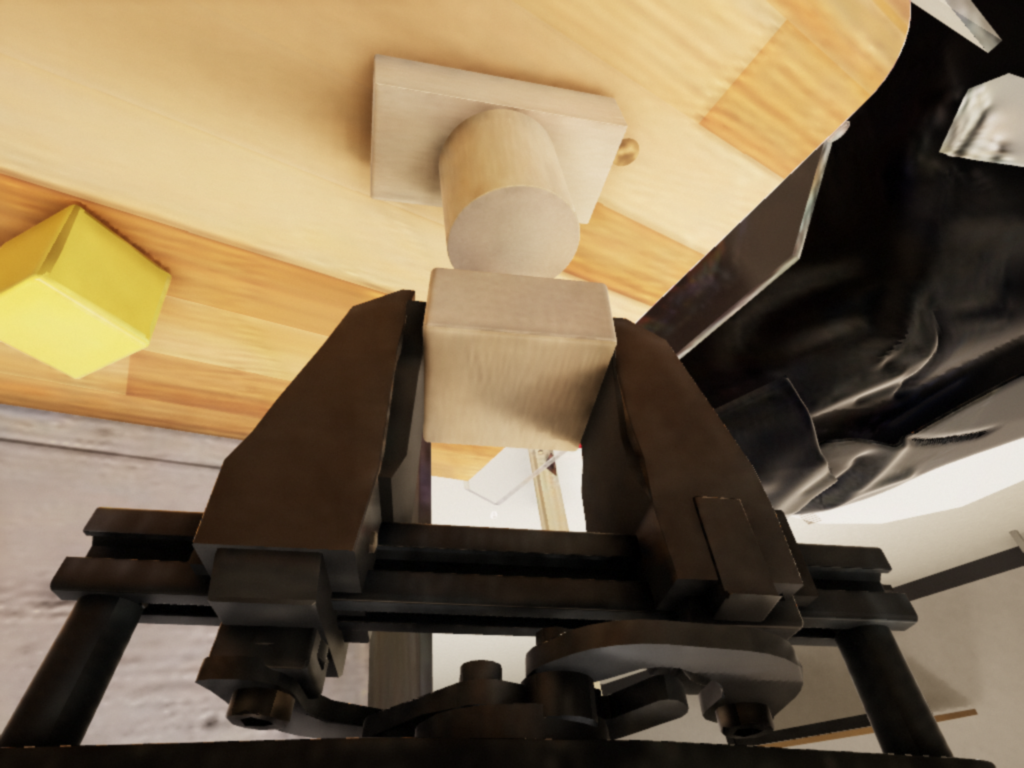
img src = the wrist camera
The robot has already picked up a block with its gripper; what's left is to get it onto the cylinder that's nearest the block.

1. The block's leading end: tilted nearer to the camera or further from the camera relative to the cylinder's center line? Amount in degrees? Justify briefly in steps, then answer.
Leading end at (510, 338)
10 mm back along its center line: (510, 378)
If it were straight, that would be at (517, 381)
The difference has a component of 3.6 px nearer to the camera
At about 3.36 px/mm, that's 3.6 / 3.36 = 1.1 mm
Its back end leans asin(1.1 / 10) = 6° that way, so its leading end points further from the camera
Answer: Further, 6°

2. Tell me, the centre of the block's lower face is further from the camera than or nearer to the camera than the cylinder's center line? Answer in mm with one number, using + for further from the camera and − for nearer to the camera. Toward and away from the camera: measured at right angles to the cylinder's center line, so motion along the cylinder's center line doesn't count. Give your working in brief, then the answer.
Leading end at (510, 338), cylinder at (514, 245)
Gap along the axis ≈ 26.8 mm
Pushed straight on, it lands at (493, 246)
Its miss has a component of 2.8 px nearer to the camera
Scale that way ≈ 3.63 px/mm
Offset = 2.8 / 3.63 = 0.8 mm
Answer: -0.8

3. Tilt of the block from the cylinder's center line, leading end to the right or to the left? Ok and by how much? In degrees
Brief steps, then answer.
Leading end at (510, 338)
10 mm back along its center line: (510, 378)
If it were straight, that would be at (517, 381)
The difference has a component of 6.5 px to the left
At about 5.65 px/mm, that's 6.5 / 5.65 = 1.2 mm
Its back end leans asin(1.2 / 10) = 7° that way, so its leading end points to the right
Answer: Right, 7°

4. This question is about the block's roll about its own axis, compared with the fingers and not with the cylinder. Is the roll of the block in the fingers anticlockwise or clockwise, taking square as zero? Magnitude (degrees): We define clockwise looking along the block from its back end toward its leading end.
0°

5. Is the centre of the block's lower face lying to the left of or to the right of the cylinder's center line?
Left
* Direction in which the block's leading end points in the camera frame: [-0.01, -0.75, 0.66]
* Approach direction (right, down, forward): [-0.14, -0.80, 0.59]
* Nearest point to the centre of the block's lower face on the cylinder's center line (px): (533, 336)
